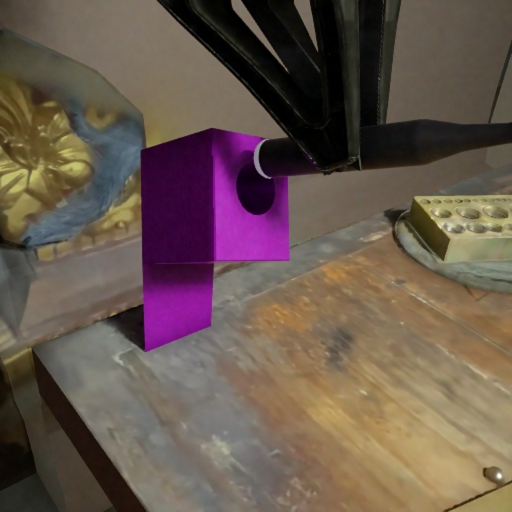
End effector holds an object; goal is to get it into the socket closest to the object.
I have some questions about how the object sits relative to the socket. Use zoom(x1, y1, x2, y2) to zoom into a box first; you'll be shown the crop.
zoom(150, 60, 330, 240)
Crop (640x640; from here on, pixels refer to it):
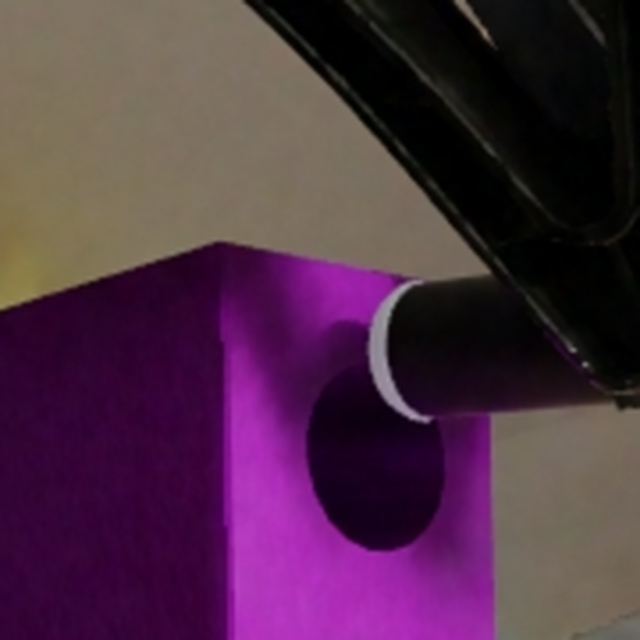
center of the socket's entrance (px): (378, 457)
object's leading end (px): (400, 353)
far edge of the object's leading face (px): (438, 346)
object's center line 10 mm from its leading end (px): (483, 345)
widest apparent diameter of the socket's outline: 191 px
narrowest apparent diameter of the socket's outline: 137 px
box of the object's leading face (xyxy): [359, 290, 438, 416]
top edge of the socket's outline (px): (359, 363)
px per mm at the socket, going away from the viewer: 7.3
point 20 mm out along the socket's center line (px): (524, 432)
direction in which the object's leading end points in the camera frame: [-0.76, -0.03, 0.65]
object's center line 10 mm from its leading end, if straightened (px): (474, 337)
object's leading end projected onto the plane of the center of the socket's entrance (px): (346, 365)
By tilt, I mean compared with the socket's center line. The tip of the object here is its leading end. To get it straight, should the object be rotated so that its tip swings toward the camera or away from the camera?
Away from the camera
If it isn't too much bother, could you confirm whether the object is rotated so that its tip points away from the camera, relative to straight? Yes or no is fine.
No
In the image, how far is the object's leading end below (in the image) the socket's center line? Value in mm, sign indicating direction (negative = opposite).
-9.5
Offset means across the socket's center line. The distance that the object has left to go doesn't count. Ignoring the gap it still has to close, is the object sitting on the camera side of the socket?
Yes
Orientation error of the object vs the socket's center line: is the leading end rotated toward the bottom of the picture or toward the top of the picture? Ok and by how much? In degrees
up, 4.8°
